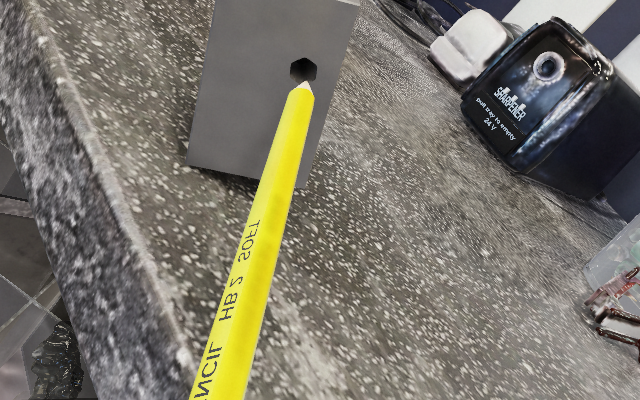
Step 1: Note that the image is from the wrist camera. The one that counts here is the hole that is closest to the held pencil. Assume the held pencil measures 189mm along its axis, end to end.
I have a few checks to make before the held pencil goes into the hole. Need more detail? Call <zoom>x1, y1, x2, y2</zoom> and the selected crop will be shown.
<zoom>230, 20, 340, 130</zoom>
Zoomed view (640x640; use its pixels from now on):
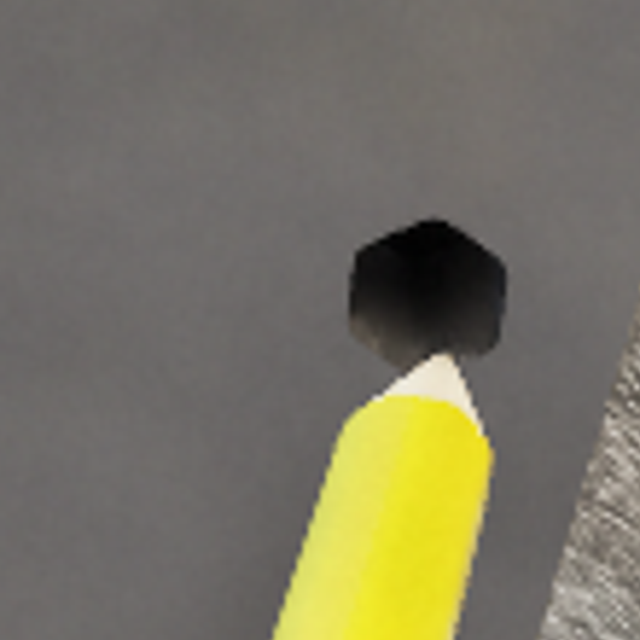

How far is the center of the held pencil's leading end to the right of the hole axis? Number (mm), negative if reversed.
+0.8

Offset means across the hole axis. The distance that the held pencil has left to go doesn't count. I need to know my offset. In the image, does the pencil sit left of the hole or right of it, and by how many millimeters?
Right of it, 0.8 mm

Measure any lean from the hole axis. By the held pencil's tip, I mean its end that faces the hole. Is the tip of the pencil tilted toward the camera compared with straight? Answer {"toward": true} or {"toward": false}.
{"toward": false}

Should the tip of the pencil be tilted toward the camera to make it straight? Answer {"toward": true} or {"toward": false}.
{"toward": true}

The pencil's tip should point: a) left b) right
a

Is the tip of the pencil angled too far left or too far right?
Too far right

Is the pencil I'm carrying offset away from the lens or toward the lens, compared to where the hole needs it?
It's offset toward the lens.

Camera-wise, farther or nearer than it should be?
Nearer
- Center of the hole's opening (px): (427, 299)
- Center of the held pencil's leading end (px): (446, 352)
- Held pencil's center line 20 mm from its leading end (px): (399, 519)
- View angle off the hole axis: 22°
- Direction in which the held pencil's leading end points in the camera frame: [0.08, -0.51, 0.86]
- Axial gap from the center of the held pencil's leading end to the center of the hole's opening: 10.8 mm
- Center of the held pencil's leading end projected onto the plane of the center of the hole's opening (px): (440, 268)
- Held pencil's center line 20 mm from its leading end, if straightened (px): (457, 533)
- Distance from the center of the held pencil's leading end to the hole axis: 1.8 mm
